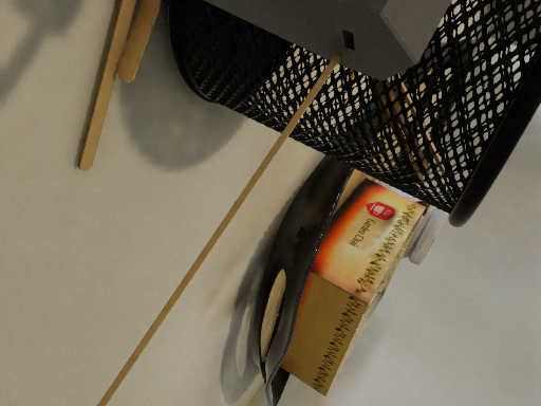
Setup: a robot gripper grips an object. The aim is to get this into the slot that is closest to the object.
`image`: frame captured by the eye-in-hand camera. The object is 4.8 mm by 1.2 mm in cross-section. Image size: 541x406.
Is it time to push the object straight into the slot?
No. Tilt the object's back end 5 deg right, pivoting on its leading end. Roll it 21 deg counterclockwise, as seen from its back end. Shift the object 5.1 mm toward the camera. Then push it straight in.
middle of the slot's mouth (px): (348, 40)
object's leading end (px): (341, 51)
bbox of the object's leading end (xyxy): [336, 45, 347, 57]
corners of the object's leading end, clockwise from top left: (341, 45), (347, 49), (341, 57), (336, 54)
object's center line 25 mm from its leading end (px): (264, 164)
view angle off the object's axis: 67 deg
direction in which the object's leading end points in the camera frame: [0.56, -0.83, 0.06]
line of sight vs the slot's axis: 65 deg
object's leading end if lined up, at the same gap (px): (348, 40)
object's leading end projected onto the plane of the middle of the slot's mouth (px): (341, 50)
